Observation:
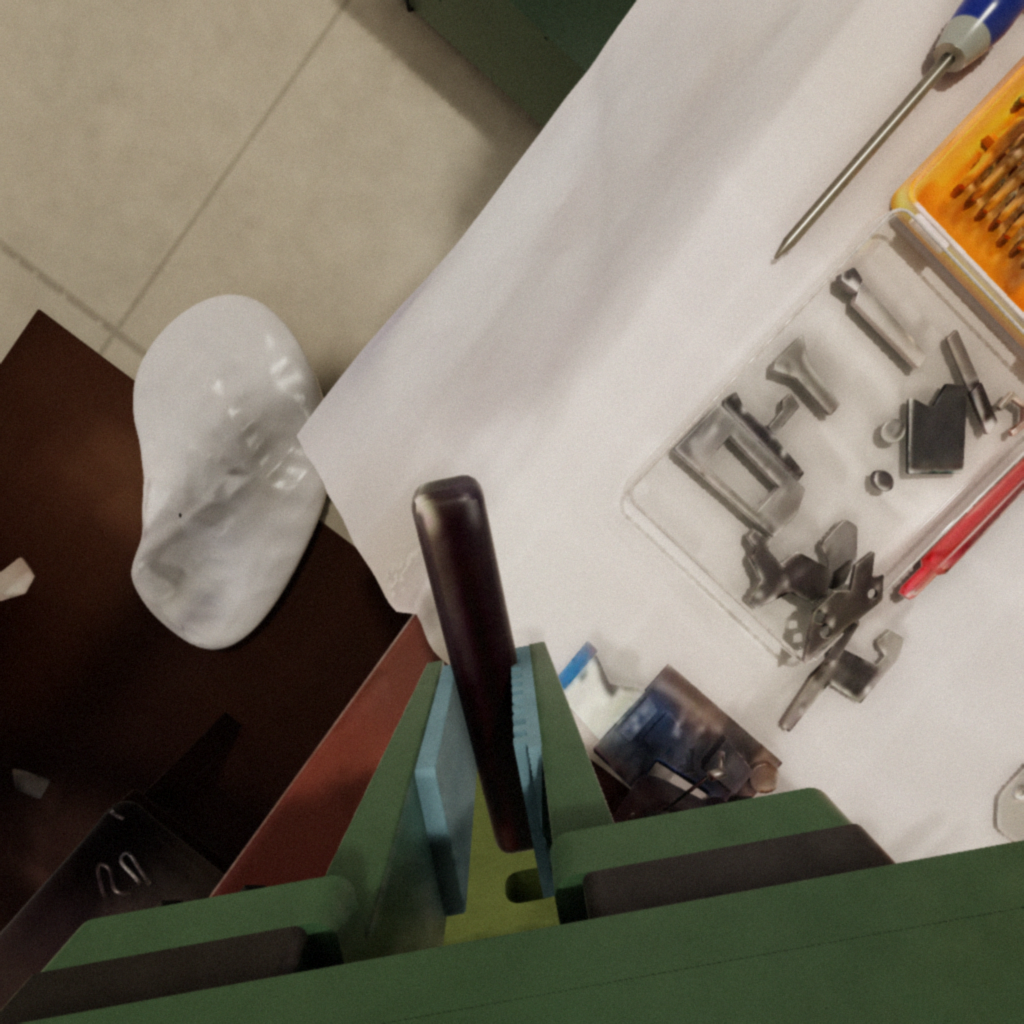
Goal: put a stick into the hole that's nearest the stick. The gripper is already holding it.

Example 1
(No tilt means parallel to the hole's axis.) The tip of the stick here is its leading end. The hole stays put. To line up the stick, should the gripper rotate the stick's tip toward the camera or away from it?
Rotate the tip 16° toward the camera.

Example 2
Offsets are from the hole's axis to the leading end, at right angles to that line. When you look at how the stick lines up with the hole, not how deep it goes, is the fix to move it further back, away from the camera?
Yes

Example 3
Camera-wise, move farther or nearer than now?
Farther
